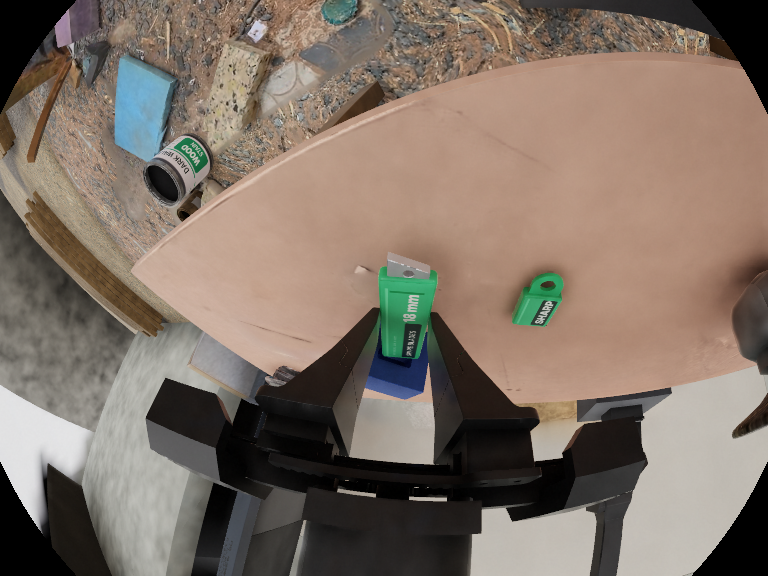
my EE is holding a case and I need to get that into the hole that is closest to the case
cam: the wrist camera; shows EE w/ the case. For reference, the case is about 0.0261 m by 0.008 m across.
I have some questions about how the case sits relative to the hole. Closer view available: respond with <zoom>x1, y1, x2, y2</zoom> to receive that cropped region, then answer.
<zoom>350, 260, 550, 460</zoom>
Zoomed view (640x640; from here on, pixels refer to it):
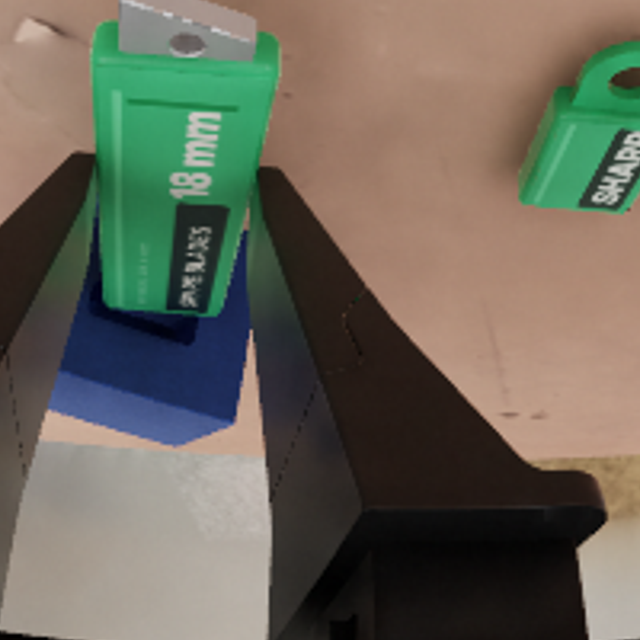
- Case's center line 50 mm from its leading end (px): (173, 191)
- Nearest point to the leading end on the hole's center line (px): (162, 299)
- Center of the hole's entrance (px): (144, 313)
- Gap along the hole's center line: 11.0 mm

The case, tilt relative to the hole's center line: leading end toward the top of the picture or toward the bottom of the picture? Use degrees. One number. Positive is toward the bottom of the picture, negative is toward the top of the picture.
3

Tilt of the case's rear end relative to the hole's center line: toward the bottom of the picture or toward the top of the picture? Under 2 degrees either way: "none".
Up

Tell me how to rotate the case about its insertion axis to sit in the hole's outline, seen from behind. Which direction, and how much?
Clockwise, 6 degrees

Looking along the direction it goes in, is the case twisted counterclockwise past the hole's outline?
Yes.

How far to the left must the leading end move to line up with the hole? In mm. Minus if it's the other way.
0.3
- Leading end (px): (163, 298)
